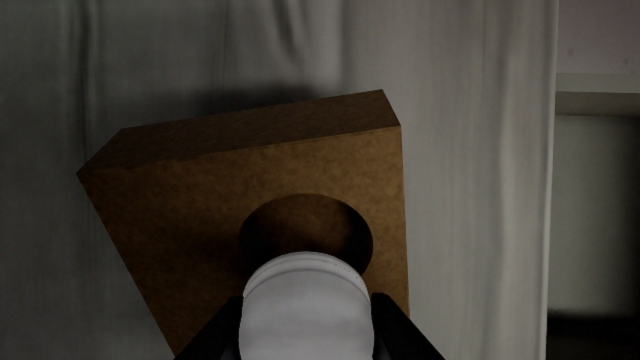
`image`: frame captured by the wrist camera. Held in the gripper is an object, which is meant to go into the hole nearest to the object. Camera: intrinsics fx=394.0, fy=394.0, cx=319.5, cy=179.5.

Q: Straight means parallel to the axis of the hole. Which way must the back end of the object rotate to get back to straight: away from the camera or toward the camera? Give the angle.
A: Away from the camera, 6.5°
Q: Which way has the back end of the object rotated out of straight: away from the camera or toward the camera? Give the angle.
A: Toward the camera, 6.5°
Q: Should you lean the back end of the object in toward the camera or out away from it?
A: away
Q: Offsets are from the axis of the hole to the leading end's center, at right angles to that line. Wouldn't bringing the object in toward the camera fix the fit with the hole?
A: Yes
